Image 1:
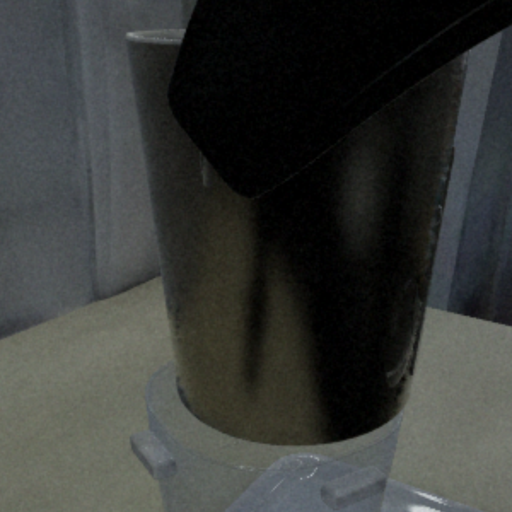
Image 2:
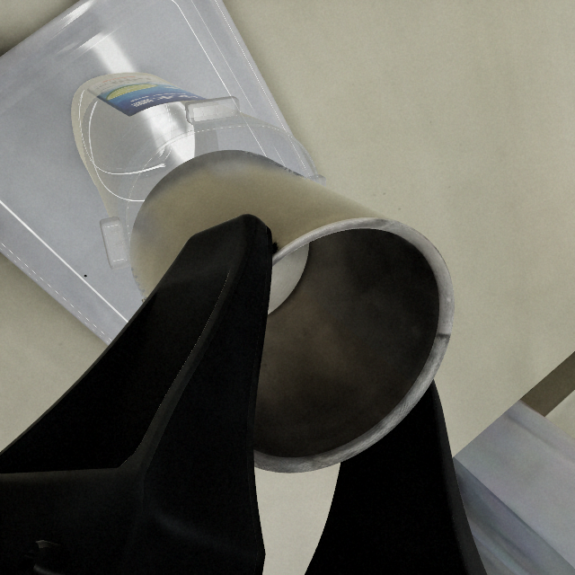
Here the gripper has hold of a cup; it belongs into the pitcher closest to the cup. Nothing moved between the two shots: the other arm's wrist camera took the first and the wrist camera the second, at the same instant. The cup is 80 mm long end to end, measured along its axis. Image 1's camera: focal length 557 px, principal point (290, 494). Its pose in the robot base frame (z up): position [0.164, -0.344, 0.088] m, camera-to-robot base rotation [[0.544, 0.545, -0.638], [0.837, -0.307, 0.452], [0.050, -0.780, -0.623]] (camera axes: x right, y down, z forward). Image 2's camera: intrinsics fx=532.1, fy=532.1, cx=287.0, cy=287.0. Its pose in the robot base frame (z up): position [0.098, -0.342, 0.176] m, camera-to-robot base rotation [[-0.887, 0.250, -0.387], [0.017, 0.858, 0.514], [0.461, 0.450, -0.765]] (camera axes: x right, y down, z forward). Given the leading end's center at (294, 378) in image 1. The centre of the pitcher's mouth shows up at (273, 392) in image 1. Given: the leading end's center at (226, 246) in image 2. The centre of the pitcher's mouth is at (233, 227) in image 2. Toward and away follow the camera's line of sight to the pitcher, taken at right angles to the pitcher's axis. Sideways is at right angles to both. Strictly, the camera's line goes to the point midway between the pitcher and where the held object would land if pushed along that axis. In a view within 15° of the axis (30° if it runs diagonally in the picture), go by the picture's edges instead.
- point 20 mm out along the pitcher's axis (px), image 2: (255, 248)
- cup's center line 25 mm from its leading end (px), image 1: (295, 297)
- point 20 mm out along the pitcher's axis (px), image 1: (275, 330)
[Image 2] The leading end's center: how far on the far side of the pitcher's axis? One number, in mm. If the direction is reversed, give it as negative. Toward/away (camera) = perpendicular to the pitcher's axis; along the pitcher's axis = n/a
-0.2
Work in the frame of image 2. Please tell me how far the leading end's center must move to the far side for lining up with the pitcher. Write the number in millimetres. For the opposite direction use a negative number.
0.2
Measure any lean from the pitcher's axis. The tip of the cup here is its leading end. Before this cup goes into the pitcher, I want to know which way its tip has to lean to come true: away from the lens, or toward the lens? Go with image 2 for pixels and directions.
Toward the lens
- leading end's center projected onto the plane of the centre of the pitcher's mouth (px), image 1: (293, 397)
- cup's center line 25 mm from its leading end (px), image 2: (253, 272)
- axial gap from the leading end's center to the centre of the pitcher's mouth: 6.4 mm
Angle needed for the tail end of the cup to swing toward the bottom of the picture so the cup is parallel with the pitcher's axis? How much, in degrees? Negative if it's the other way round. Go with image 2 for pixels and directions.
1
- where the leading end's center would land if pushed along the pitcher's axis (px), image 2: (220, 239)
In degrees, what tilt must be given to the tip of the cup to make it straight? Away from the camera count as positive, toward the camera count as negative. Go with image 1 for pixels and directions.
-3°
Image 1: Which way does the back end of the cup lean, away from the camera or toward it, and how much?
Toward the camera, 3 degrees.
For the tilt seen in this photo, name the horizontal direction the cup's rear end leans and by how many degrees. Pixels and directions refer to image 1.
Left, 3°
